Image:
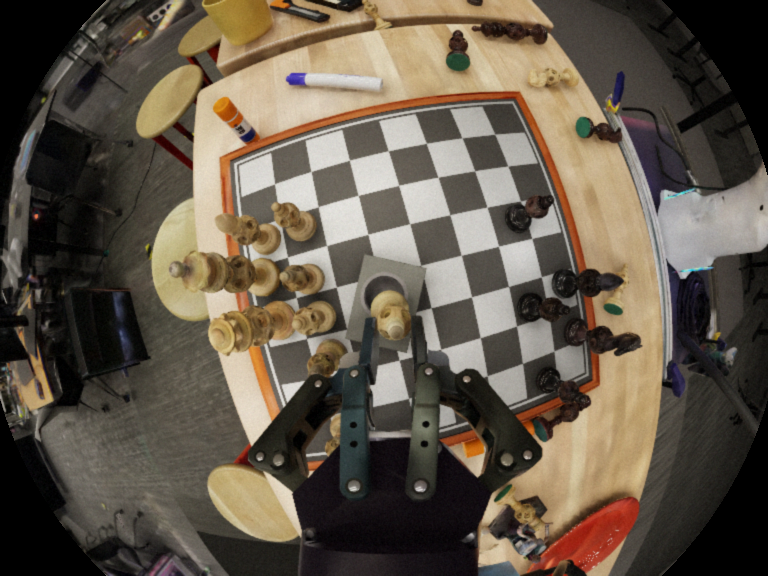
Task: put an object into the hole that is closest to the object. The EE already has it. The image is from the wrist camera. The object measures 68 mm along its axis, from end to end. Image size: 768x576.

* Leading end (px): (389, 309)
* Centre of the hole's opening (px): (384, 296)
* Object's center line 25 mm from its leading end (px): (391, 316)
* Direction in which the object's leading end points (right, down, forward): [-0.05, -0.12, 0.99]

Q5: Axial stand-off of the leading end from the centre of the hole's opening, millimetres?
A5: Can't tell exactly from nearly end-on: roughly 2 to 24 mm. A look from the side would settle it.
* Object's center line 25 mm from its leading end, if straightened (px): (389, 311)

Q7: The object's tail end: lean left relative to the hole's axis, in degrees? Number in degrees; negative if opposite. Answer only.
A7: -4.0

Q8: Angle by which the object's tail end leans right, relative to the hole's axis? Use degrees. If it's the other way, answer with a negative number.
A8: 4.0

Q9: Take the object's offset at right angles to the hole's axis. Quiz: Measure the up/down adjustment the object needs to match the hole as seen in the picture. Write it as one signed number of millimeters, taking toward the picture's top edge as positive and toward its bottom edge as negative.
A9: +9.5 mm

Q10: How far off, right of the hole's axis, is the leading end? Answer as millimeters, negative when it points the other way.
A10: 4.0

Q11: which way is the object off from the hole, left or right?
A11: right

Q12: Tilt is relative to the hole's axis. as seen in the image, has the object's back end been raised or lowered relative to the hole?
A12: it's been lowered.

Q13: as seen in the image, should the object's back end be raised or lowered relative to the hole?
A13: it should be raised.
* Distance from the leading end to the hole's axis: 10.3 mm
